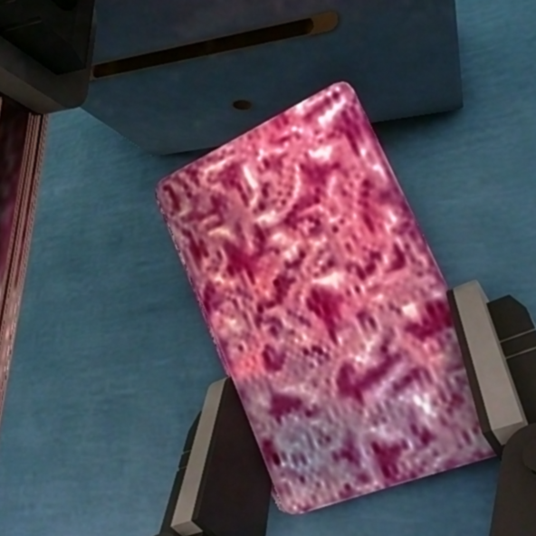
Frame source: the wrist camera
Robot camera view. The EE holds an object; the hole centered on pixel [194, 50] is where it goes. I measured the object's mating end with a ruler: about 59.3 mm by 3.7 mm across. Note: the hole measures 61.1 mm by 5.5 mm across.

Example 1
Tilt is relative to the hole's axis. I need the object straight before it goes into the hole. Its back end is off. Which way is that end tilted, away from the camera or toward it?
Away from the camera.
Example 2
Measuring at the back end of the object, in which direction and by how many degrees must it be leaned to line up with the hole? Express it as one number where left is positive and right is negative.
+24°
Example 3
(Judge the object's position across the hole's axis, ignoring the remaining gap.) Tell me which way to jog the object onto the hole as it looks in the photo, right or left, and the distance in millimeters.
Left, 13 millimeters
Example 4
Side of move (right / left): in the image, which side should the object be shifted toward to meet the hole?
Left
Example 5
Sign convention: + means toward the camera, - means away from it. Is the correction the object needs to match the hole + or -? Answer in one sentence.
The correction is +.
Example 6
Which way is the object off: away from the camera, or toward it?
away
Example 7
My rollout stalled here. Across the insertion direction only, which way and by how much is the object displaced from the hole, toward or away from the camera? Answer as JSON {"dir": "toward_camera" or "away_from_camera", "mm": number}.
{"dir": "away_from_camera", "mm": 5}
